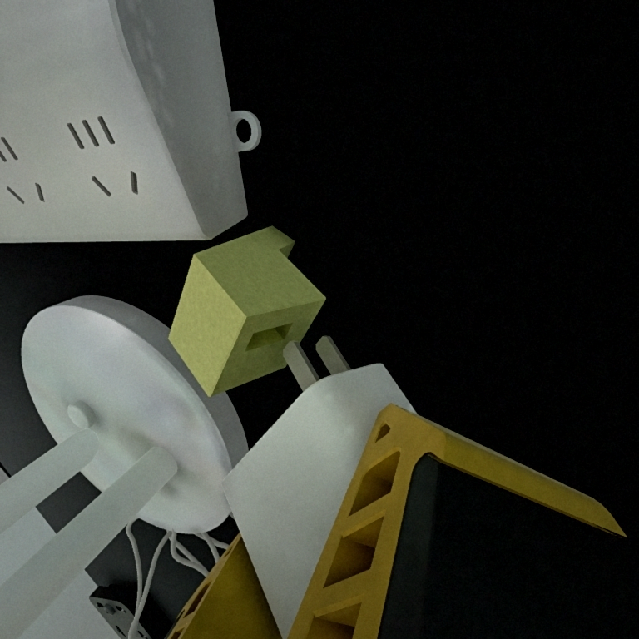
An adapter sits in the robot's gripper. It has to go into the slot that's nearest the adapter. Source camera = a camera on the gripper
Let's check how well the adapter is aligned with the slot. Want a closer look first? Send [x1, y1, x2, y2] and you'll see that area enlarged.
[200, 240, 420, 460]
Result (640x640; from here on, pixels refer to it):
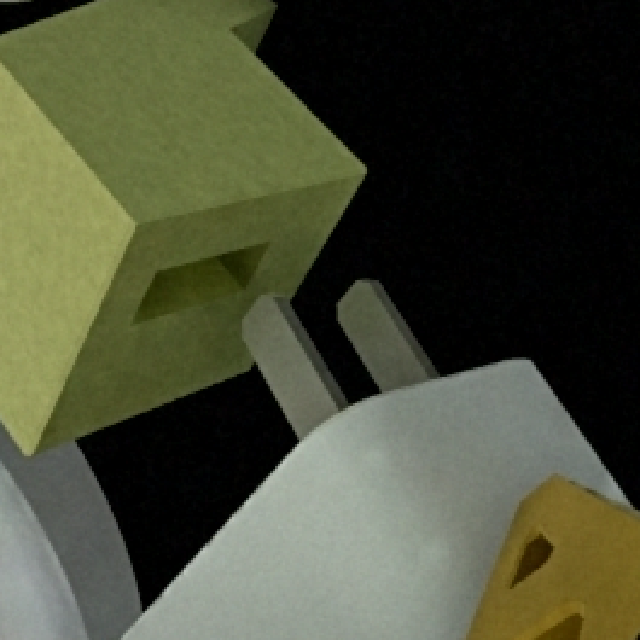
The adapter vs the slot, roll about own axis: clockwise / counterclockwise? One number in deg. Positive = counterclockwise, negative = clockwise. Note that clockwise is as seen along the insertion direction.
-1
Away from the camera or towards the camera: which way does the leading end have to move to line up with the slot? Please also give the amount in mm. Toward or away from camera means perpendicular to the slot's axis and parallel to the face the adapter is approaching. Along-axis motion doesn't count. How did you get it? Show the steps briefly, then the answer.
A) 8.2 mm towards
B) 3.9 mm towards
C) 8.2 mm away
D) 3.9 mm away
Leading end at (306, 298), slot at (203, 281)
Gap along the axis ≈ 6.9 mm
Pushed straight in, it lands at (264, 251)
Its miss has a component of 16.5 px away from the camera
Scale that way ≈ 4.24 px/mm
Offset = 16.5 / 4.24 = 3.9 mm
So: B
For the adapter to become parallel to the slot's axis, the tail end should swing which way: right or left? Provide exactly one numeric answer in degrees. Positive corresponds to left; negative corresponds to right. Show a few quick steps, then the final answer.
Leading end at (306, 298)
30 mm back along its center line: (470, 570)
If it were straight, that would be at (518, 535)
The difference has a component of 59.4 px left
At about 11.46 px/mm, that's 59.4 / 11.46 = 5.2 mm
Its tail end leans asin(5.2 / 30) = 10° that way, so its leading end points right
So: -10
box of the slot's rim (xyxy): [129, 240, 272, 326]
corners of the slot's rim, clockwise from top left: (155, 271), (272, 240), (244, 290), (129, 326)
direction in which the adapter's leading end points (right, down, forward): [-0.49, -0.76, 0.42]
